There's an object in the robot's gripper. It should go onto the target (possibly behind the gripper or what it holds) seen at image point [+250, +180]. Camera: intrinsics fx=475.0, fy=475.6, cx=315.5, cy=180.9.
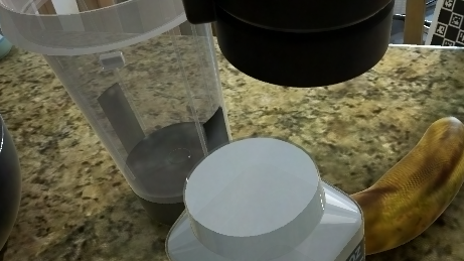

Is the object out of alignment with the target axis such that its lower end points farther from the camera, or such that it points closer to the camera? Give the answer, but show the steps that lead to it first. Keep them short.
If it were straight, the object would be seen about 61° from end-on
It's seen about 57° from end-on
Its back end leans 61 - 57 = 4° closer to the camera, so its lower end points farther from the camera
=> farther
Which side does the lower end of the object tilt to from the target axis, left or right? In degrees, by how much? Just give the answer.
5 deg left
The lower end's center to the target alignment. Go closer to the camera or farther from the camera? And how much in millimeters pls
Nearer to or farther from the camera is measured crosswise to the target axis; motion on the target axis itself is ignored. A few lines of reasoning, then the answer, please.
Lower end at (303, 34), target at (250, 180)
Gap along the axis ≈ 36.9 mm
Pushed straight on, it lands at (314, 134)
Its miss has a component of 33.8 px farther from the camera
Scale that way ≈ 2.14 px/mm
Offset = 33.8 / 2.14 = 15.8 mm
=> 15.8 mm closer
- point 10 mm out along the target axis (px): (244, 157)
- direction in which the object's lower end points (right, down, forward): [-0.01, 0.64, 0.77]
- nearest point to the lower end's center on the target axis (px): (223, 80)
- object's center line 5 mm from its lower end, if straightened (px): (301, 17)
